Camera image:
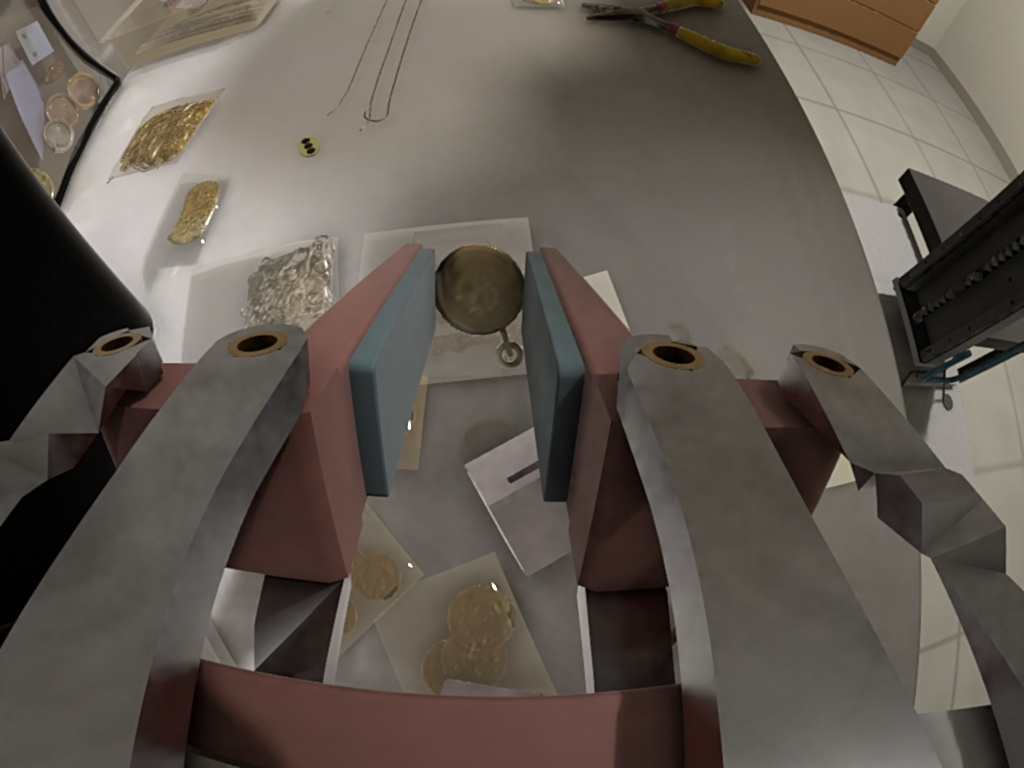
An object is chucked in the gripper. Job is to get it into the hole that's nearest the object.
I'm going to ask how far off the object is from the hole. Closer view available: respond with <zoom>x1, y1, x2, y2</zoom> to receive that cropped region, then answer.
<zoom>370, 140, 790, 560</zoom>
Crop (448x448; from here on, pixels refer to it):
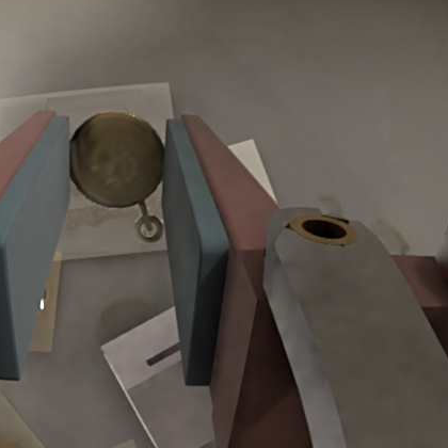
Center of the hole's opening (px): (188, 340)
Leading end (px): (154, 242)
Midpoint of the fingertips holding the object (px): (116, 163)
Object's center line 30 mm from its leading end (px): (98, 121)
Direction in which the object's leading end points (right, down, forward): [0.39, 0.81, 0.43]
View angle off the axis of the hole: 63°

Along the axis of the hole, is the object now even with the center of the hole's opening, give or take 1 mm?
No
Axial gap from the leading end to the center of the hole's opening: 26 mm
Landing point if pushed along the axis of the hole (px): (197, 336)
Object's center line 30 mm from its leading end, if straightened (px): (98, 119)

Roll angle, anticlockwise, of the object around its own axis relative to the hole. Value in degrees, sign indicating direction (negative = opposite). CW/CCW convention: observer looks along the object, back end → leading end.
-20

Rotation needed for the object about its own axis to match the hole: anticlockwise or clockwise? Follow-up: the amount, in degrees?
Anticlockwise, 20°

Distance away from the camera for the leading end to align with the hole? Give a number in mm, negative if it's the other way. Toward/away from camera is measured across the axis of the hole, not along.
0

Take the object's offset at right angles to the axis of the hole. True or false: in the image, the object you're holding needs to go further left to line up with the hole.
True

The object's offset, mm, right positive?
2 mm

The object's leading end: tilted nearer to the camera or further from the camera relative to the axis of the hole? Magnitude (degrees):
Further, 9°

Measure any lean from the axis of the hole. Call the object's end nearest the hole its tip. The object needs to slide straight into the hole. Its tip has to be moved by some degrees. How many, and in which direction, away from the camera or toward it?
9 degrees, toward the camera.
